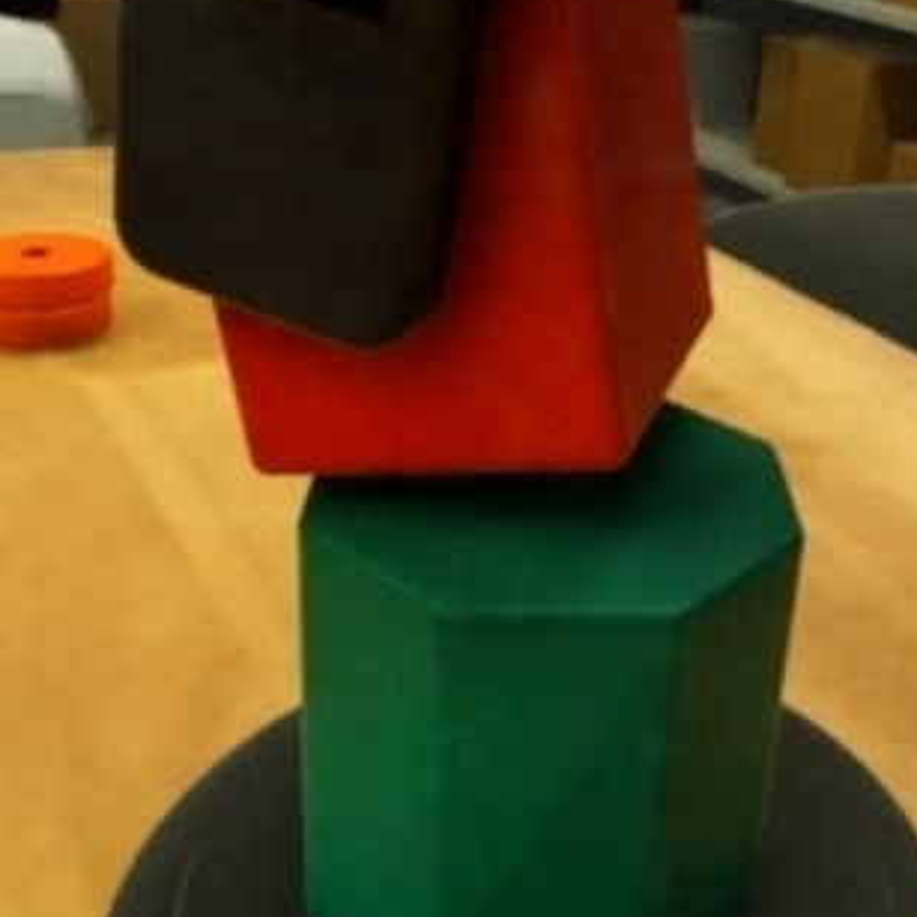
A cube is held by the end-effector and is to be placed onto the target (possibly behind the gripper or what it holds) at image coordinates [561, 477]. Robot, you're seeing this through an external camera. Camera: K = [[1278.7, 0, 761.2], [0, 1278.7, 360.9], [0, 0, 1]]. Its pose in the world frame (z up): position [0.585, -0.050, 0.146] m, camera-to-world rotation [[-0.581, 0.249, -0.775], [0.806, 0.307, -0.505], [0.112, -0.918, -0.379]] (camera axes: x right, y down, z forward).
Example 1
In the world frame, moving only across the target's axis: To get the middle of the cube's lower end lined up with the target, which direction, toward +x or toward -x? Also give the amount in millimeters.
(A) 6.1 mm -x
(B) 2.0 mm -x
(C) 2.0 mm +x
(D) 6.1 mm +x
C

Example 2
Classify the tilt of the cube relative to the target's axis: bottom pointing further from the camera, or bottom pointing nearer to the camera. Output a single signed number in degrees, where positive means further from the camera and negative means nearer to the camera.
-5

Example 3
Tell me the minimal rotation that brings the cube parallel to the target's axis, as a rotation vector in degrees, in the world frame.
[-11, -5, 0]

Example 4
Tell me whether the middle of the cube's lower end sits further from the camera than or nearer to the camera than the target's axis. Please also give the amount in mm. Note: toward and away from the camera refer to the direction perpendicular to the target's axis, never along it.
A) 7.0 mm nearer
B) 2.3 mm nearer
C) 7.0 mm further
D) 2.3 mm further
C

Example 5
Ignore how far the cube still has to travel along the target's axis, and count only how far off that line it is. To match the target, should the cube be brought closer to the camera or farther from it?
Closer

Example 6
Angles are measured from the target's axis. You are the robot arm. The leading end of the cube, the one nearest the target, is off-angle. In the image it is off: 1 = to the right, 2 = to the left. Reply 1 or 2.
1

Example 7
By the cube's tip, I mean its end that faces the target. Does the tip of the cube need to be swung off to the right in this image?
No.

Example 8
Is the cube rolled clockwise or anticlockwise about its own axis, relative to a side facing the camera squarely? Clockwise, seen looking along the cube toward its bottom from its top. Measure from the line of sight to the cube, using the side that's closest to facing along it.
clockwise

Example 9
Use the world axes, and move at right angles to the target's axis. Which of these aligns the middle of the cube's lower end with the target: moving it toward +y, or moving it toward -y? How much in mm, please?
8.0 mm +y

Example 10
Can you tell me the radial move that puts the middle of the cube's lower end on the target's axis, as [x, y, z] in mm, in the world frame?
[2.0, 8.0, 0.0]

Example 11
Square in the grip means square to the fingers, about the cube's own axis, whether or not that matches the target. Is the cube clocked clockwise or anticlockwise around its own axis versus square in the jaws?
anticlockwise

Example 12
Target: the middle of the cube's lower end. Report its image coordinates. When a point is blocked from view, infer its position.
[510, 391]

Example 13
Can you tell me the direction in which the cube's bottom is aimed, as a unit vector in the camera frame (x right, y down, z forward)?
[0.09, 0.94, 0.33]

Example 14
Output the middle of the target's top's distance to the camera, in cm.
10.3 cm

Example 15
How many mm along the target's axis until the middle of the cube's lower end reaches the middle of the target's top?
4.0 mm
